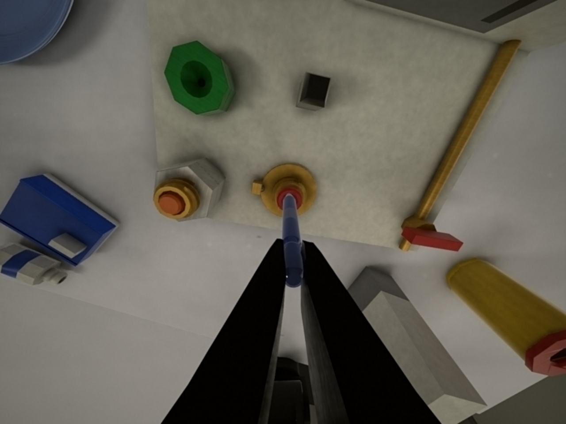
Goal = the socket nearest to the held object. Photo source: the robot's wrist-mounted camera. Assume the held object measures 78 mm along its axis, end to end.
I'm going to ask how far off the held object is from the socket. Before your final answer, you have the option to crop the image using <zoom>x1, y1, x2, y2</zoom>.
<zoom>220, 140, 320, 240</zoom>
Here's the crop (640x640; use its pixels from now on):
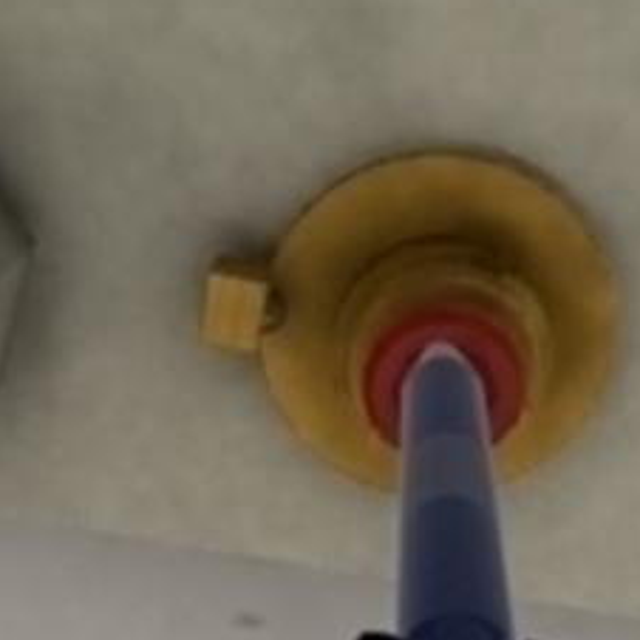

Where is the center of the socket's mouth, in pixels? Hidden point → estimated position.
(444, 392)

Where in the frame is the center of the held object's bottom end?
(440, 357)

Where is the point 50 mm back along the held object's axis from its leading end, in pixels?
(453, 602)

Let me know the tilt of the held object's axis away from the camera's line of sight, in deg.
19°

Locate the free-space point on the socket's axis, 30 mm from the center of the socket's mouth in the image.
(460, 516)

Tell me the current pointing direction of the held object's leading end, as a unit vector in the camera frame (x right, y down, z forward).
[0.01, -0.41, 0.91]

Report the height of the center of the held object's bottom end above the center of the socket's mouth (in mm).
4 mm

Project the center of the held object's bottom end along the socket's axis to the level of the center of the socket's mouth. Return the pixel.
(439, 345)

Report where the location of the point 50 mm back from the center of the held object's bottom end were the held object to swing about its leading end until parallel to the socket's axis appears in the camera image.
(473, 602)

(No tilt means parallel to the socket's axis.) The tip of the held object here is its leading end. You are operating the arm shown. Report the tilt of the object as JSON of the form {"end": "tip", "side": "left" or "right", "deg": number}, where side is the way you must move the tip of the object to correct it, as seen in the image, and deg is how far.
{"end": "tip", "side": "left", "deg": 2}

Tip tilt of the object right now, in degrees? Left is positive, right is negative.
-2°

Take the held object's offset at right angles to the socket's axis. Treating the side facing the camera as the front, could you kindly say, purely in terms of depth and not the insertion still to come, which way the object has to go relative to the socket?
Toward the back

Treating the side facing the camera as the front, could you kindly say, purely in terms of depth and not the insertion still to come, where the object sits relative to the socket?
In front of it

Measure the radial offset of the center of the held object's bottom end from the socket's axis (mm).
5 mm
